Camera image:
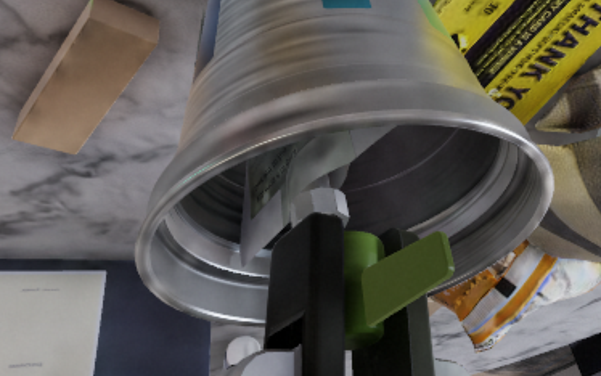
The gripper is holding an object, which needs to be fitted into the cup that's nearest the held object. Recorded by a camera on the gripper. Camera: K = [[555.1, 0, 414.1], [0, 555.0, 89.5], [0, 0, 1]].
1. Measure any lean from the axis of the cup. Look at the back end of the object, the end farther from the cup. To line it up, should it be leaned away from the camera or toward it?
Toward it
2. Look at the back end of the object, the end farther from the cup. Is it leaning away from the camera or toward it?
Away
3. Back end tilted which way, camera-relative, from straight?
Away from the camera.
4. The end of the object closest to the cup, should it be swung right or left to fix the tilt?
It should be swung left.
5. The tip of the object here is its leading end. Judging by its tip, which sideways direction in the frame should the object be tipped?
Left
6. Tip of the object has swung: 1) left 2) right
2
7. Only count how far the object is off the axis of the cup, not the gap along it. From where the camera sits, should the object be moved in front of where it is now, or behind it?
behind
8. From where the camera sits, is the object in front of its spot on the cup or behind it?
in front
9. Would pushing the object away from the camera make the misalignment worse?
No
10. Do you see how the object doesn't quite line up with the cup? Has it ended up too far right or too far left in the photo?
It's ended up too far left.
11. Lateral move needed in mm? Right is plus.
4 mm
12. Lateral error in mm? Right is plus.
-4 mm
